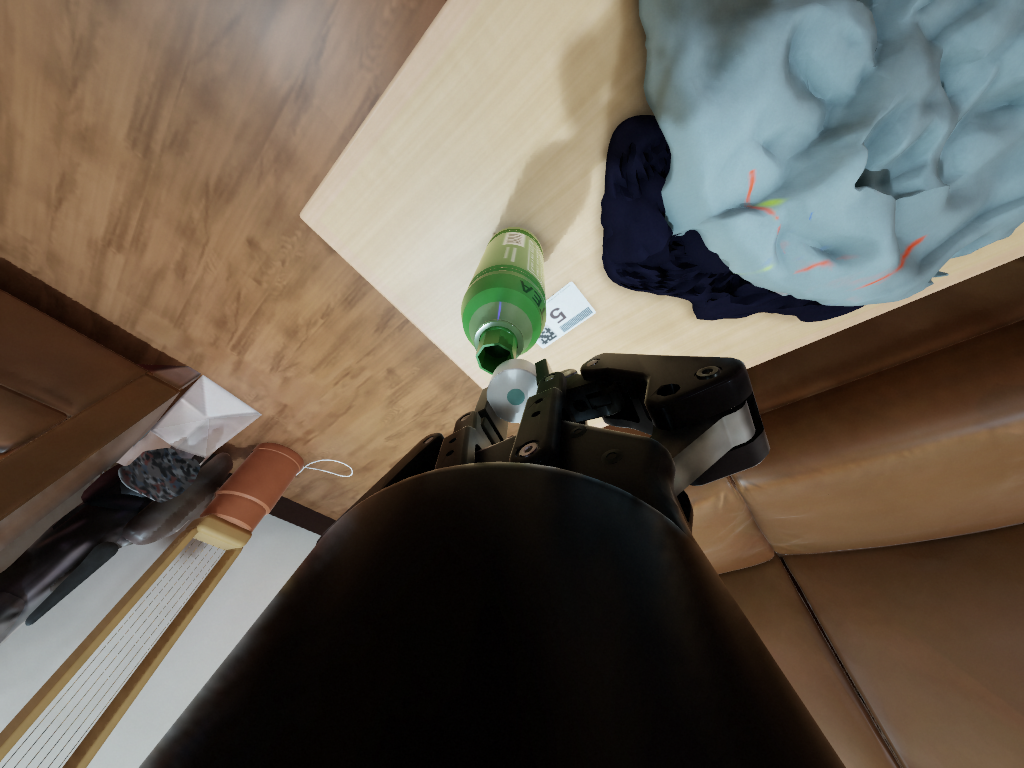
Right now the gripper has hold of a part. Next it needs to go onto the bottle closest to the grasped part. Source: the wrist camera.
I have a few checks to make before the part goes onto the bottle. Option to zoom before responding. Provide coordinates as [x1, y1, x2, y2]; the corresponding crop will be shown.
[480, 310, 610, 440]
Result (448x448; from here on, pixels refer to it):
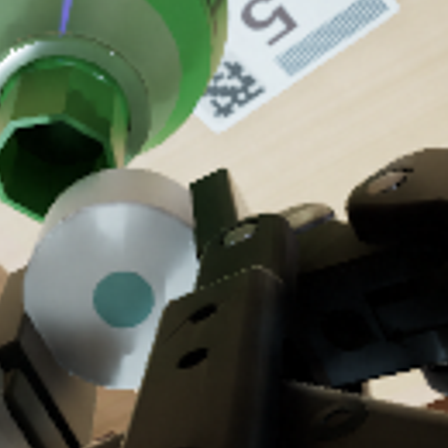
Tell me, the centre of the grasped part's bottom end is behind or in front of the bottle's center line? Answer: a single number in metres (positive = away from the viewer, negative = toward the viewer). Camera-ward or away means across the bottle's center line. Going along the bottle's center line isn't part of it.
0.002
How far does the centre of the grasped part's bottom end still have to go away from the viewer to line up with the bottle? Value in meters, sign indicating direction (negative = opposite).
-0.002
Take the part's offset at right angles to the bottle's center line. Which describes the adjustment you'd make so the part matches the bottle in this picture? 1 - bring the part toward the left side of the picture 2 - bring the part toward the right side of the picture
1
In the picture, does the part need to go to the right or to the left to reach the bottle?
It needs to go to the left.
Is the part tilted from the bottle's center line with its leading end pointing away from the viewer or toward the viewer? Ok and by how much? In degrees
20 degrees away
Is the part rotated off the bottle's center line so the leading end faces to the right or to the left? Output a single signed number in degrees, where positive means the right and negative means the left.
2
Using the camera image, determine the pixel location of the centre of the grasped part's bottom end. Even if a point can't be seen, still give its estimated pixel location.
[128, 253]
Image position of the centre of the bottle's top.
[53, 171]
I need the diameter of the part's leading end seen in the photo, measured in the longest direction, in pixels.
180
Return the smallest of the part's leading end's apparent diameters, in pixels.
169
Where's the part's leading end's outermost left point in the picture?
[38, 240]
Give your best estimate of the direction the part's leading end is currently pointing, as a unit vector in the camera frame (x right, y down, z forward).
[0.05, -0.33, 0.94]
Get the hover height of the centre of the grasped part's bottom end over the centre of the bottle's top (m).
0.018
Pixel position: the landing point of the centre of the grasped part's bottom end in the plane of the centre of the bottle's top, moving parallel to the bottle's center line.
[133, 189]
